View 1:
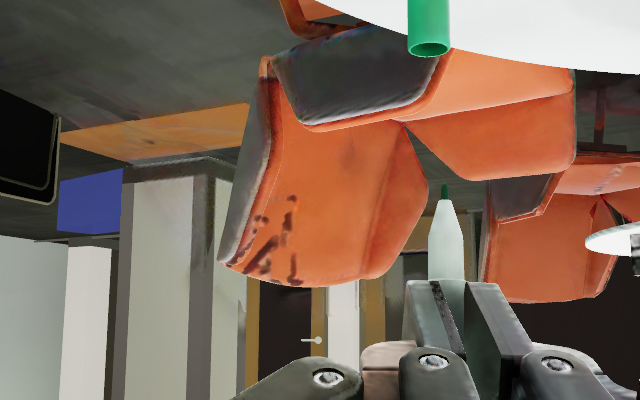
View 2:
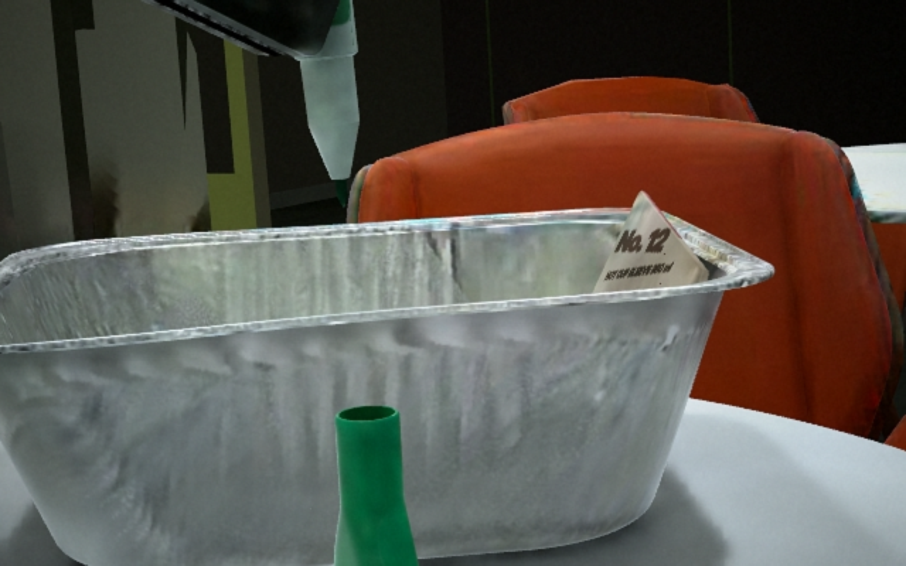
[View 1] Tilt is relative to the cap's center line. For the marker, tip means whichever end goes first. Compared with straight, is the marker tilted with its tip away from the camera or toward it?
It's tilted with its tip away from the camera.
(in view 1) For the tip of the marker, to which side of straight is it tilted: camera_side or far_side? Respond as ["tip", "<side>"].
["tip", "far_side"]
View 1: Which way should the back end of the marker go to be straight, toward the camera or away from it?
Away from the camera, by 3.7°.
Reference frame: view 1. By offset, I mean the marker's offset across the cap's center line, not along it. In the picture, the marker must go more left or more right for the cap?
More left
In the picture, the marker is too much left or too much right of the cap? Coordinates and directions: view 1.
Too much right
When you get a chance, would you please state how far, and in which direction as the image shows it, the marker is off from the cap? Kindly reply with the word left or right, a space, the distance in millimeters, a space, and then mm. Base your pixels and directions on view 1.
right 3.3 mm
